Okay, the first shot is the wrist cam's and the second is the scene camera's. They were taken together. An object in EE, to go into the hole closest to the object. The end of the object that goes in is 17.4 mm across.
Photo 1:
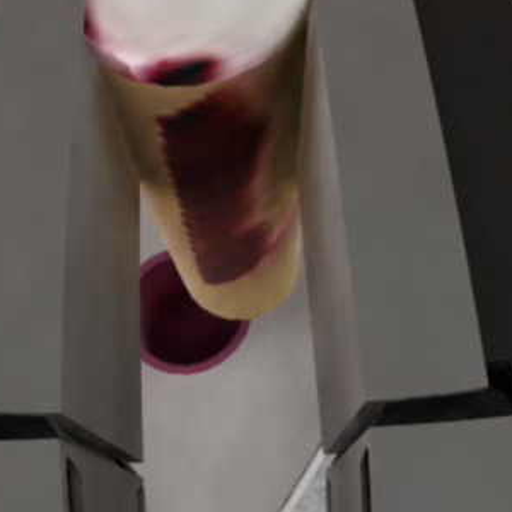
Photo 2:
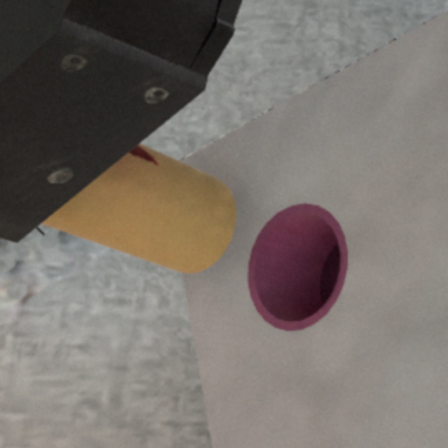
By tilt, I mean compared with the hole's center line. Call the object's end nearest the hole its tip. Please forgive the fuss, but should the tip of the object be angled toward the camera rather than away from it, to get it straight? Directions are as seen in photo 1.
Yes
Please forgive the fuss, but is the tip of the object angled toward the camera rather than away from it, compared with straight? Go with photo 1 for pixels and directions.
No
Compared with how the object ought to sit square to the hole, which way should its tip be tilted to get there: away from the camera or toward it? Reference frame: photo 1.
Toward it
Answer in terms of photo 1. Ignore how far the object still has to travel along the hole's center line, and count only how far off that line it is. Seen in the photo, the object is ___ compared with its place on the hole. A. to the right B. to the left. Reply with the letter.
A
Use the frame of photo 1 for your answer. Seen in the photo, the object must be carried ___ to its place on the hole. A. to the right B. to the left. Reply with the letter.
B
